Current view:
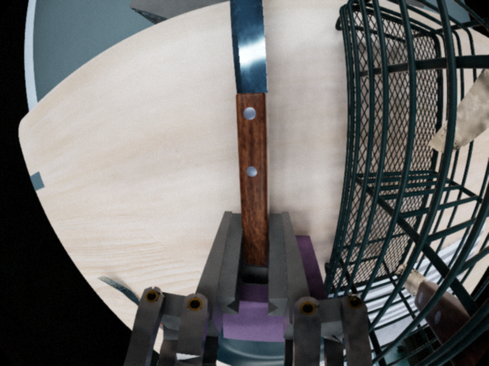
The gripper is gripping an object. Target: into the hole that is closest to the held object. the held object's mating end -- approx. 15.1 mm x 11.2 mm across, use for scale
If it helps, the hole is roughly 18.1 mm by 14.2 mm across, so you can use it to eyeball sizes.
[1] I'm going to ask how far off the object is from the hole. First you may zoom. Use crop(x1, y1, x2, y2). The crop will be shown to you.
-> crop(200, 180, 340, 320)
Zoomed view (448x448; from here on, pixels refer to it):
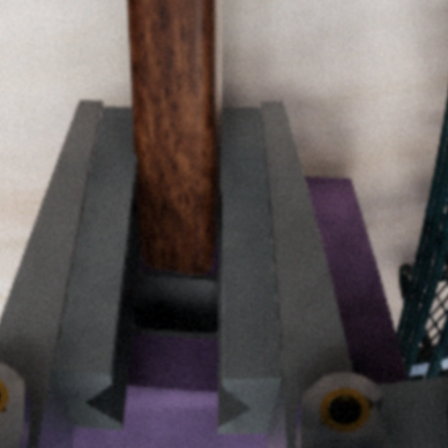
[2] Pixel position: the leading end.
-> (179, 261)
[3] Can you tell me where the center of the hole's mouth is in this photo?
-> (178, 303)
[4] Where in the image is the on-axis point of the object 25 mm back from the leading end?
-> (178, 162)
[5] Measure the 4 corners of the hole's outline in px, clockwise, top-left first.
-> (134, 274), (225, 281), (226, 334), (127, 326)
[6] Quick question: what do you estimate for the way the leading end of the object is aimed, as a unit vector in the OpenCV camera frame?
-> [0.04, 0.93, 0.37]
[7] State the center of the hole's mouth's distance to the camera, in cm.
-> 12.7 cm
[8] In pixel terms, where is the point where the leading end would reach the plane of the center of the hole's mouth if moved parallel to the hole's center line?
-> (179, 265)
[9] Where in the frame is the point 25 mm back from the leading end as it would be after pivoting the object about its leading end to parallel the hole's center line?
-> (191, 163)
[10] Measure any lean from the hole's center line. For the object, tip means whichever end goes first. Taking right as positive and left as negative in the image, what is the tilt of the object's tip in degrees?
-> 5°
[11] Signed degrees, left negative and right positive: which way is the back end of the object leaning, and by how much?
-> -5°
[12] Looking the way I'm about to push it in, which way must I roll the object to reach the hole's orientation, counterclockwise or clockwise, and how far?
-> Counterclockwise, 11°.
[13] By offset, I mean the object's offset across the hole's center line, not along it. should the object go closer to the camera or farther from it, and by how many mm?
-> closer to the camera, 10.7 mm
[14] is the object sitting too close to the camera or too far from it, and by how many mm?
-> too far from the camera, 10.7 mm
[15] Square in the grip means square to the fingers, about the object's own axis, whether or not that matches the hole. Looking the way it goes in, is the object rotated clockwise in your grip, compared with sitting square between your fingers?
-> Yes
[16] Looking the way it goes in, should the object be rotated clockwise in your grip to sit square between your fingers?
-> No
